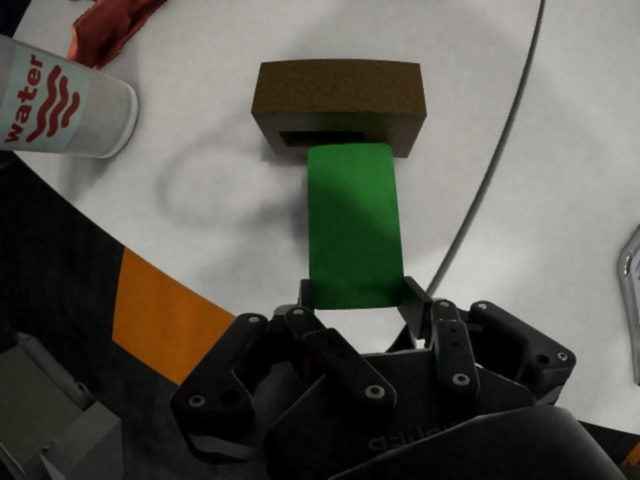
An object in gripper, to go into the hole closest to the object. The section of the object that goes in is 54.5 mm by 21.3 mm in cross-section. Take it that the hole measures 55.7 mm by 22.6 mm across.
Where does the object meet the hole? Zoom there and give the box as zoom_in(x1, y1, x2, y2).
zoom_in(170, 70, 490, 390)
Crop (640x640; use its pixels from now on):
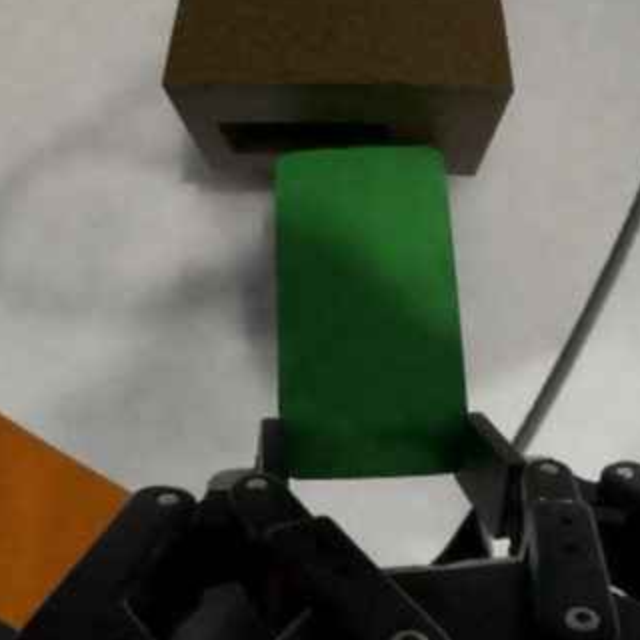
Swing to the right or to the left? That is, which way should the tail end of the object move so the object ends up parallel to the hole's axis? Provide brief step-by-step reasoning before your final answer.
Leading end at (358, 161)
50 mm back along its center line: (367, 304)
If it were straight, that would be at (354, 305)
The difference has a component of 13.3 px to the right
At about 3.18 px/mm, that's 13.3 / 3.18 = 4.2 mm
Its tail end leans asin(4.2 / 50) = 5° that way, so its leading end points to the left
=> Left
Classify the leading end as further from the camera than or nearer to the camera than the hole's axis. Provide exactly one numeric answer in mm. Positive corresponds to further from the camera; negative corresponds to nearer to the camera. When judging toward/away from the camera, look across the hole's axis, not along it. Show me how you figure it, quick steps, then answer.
Leading end at (358, 161), hole at (305, 138)
Gap along the axis ≈ 4.9 mm
Pushed straight in, it lands at (359, 148)
Its miss has a component of 7.9 px further from the camera
Scale that way ≈ 1.36 px/mm
Offset = 7.9 / 1.36 = 5.8 mm
=> +5.8
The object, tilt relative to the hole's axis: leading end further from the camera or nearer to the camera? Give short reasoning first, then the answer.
If it were straight, the object would be seen about 64° from end-on
It's seen about 62° from end-on
Its tail end leans 64 - 62 = 2° nearer to the camera, so its leading end points further from the camera
=> Further
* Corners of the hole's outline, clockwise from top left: (216, 123), (390, 123), (387, 155), (230, 153)
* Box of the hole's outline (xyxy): [216, 123, 390, 155]
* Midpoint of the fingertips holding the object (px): (371, 439)
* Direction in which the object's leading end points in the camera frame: [-0.03, -0.98, 0.18]
